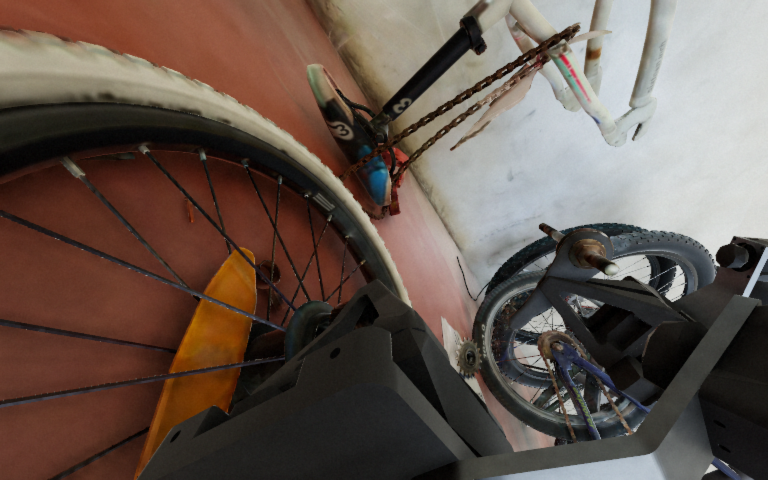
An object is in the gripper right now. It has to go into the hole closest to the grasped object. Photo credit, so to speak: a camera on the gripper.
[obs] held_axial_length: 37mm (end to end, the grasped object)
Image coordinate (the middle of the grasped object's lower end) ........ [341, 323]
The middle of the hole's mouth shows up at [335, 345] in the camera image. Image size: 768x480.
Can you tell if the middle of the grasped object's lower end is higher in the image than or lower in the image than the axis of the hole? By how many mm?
11 mm higher

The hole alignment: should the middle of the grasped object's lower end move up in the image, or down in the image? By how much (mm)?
11 mm down

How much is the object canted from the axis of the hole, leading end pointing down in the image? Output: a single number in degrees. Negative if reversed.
-3

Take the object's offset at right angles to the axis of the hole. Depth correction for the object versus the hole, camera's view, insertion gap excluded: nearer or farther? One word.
nearer

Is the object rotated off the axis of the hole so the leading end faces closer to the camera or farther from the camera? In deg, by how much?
9 degrees farther

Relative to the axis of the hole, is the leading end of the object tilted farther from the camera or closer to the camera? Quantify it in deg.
9 degrees farther
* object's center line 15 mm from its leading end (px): [359, 318]
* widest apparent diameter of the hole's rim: 62 px
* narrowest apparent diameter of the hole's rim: 37 px
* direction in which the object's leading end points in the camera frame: [-0.79, 0.34, 0.52]
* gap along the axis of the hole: 4 mm
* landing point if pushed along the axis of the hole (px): [336, 325]
